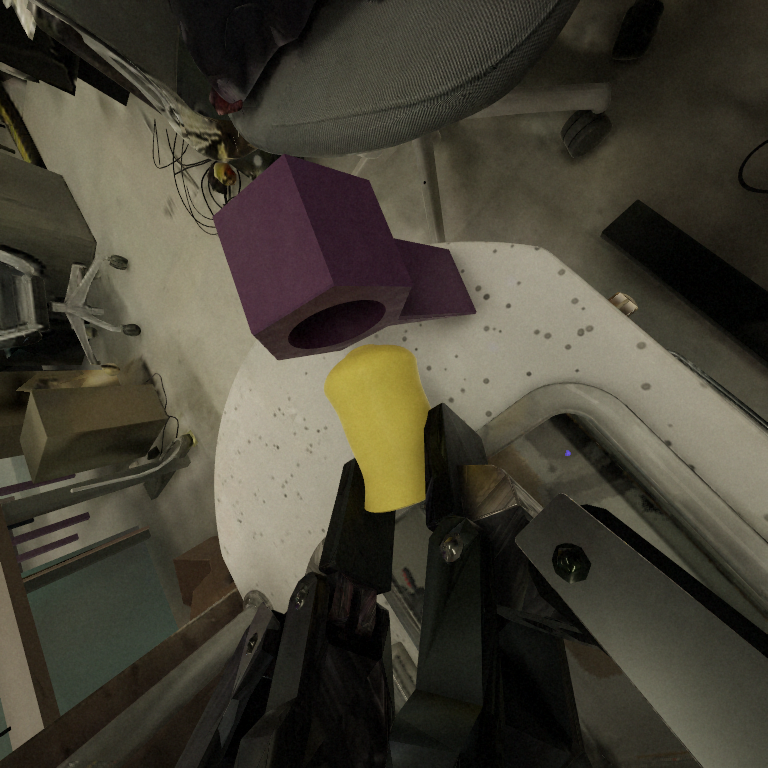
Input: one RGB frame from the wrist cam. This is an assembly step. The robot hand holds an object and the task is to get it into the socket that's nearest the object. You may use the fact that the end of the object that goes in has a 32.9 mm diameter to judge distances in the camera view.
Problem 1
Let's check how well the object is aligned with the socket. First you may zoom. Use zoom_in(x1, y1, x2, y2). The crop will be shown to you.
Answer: zoom_in(190, 250, 510, 570)
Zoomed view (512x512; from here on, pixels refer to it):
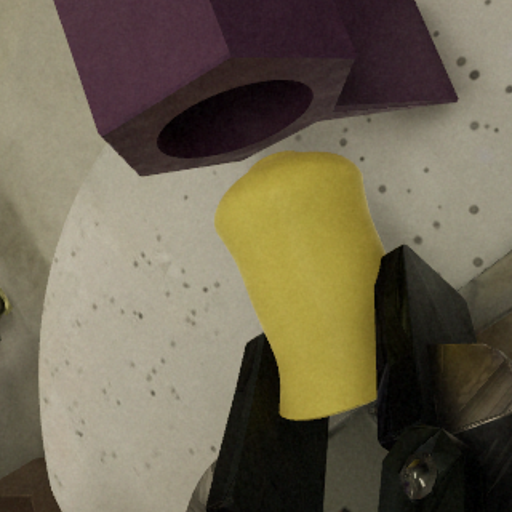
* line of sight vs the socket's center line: 70 degrees
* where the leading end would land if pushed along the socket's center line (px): (256, 117)
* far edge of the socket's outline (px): (247, 146)
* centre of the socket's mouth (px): (237, 123)
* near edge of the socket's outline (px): (223, 91)
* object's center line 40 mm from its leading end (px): (341, 335)
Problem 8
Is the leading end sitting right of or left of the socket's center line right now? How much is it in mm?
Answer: right, 4.2 mm
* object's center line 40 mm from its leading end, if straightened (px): (340, 336)
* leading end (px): (272, 158)
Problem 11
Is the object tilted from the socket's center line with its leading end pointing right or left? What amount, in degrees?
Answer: 0 degrees
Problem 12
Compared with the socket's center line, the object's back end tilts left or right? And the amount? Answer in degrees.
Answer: 0 degrees
